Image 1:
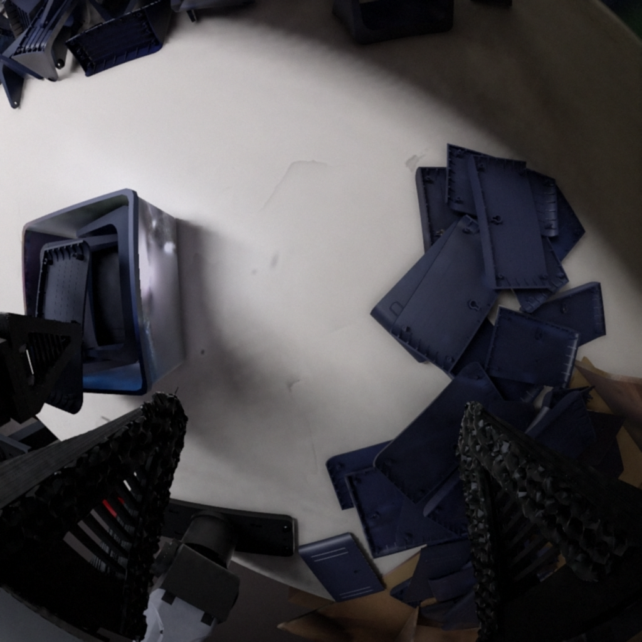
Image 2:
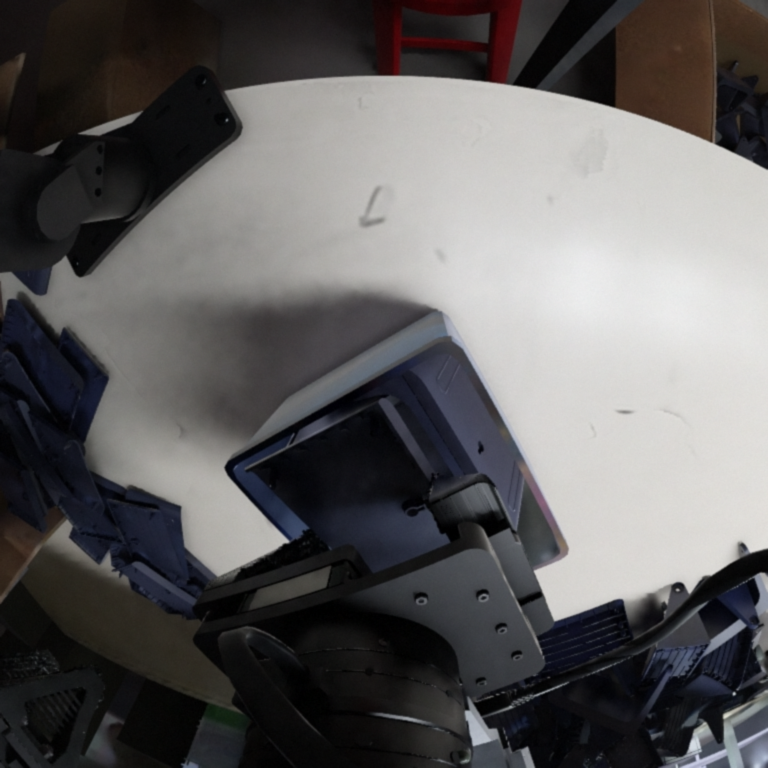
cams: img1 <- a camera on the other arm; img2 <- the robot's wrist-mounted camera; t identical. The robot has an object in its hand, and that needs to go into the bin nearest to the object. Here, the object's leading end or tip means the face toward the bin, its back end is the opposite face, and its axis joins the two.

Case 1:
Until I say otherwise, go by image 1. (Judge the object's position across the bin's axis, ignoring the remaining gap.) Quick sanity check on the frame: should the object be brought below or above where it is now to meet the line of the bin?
Above
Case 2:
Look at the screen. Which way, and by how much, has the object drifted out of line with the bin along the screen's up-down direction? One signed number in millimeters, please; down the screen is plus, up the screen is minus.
+21.8 mm
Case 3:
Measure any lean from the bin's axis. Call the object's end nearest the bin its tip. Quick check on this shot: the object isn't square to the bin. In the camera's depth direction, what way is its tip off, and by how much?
Toward the camera, 9.3°
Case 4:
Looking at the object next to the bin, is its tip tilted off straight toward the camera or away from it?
Its tip is tilted off toward the camera.
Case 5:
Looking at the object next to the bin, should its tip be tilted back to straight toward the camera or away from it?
Its tip should be tilted back away from the camera.
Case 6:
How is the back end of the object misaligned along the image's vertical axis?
Tilted up
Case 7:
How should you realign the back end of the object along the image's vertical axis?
Tilt it down
